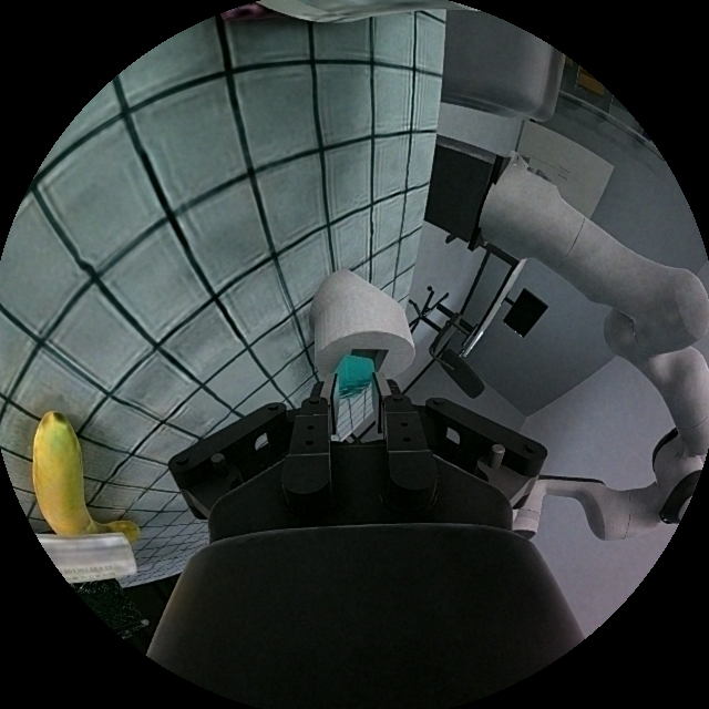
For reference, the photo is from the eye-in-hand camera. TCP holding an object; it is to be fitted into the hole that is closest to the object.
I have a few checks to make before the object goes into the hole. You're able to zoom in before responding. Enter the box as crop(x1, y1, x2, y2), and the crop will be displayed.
crop(300, 320, 420, 440)
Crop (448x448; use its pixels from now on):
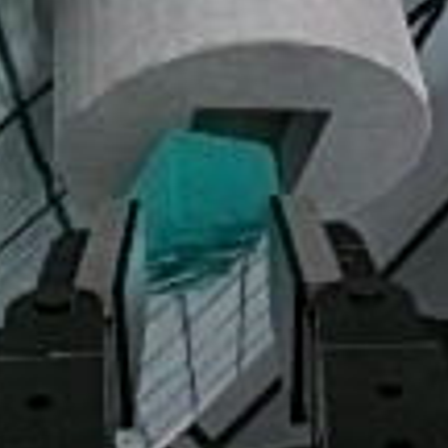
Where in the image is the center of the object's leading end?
(190, 177)
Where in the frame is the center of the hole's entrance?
(245, 159)
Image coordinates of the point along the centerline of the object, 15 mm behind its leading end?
(196, 250)
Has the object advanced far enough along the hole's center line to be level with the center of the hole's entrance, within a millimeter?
yes
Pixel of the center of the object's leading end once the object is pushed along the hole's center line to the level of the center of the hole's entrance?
(190, 175)
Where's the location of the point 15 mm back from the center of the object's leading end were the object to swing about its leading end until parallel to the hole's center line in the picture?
(197, 251)
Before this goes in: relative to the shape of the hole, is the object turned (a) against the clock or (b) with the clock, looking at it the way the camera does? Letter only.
b
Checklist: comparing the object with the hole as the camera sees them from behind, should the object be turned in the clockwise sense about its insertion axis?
No
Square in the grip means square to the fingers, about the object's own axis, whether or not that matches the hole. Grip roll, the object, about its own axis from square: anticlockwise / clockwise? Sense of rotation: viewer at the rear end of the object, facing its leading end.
clockwise
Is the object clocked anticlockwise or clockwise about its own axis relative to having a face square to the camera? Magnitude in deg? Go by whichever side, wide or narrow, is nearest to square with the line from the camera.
clockwise, 24°
